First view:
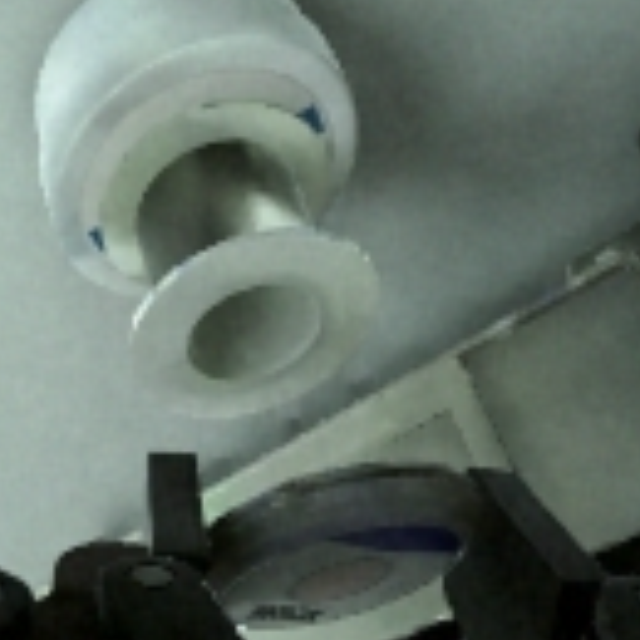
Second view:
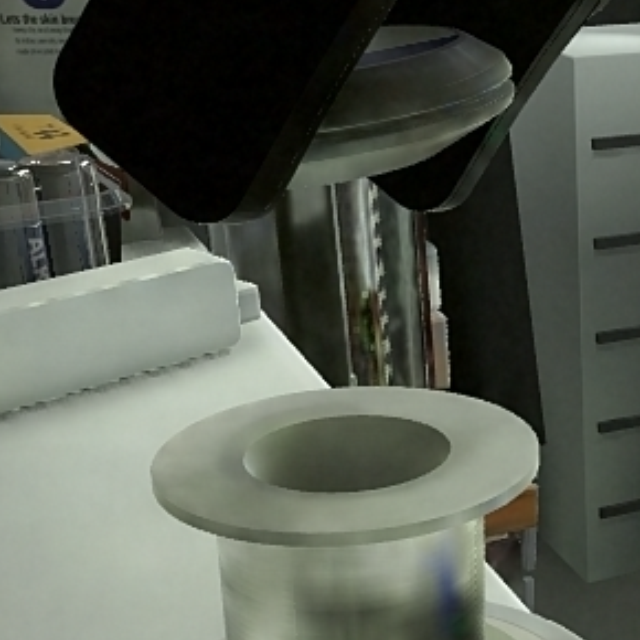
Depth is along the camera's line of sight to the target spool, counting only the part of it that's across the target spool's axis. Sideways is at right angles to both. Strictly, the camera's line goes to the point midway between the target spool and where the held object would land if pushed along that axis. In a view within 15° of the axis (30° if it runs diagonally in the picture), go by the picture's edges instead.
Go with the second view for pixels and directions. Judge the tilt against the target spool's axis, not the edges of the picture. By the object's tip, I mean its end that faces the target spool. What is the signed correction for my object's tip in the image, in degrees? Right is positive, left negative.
-6°
